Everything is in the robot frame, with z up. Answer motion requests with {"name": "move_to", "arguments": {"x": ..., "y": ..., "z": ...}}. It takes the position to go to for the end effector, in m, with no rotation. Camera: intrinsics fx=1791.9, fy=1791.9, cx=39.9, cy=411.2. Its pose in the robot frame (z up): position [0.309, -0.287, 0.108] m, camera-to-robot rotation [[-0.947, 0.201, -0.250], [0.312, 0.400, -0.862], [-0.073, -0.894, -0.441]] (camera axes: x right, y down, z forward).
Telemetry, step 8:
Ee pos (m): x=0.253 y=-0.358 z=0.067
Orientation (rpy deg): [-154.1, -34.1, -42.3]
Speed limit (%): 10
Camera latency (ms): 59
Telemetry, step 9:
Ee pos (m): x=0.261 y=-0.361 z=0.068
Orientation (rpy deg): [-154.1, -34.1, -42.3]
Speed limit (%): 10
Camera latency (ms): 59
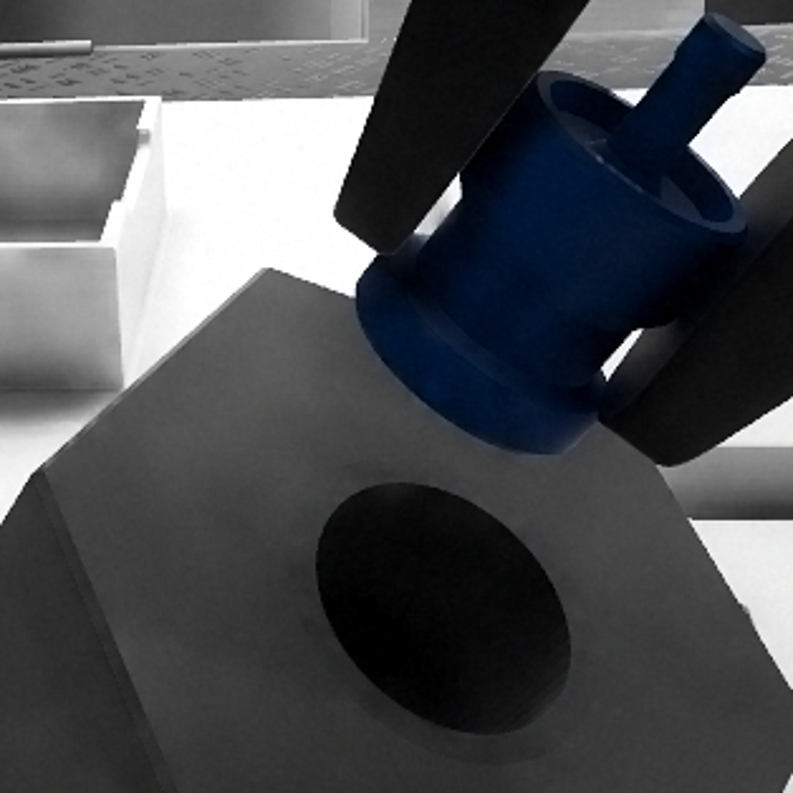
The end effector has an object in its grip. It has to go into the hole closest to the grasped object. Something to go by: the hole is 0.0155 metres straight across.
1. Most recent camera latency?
59 ms
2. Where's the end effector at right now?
x=0.261 y=-0.361 z=0.068
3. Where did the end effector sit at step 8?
x=0.253 y=-0.358 z=0.067
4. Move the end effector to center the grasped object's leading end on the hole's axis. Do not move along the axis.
{"name": "move_to", "arguments": {"x": 0.263, "y": -0.352, "z": 0.063}}
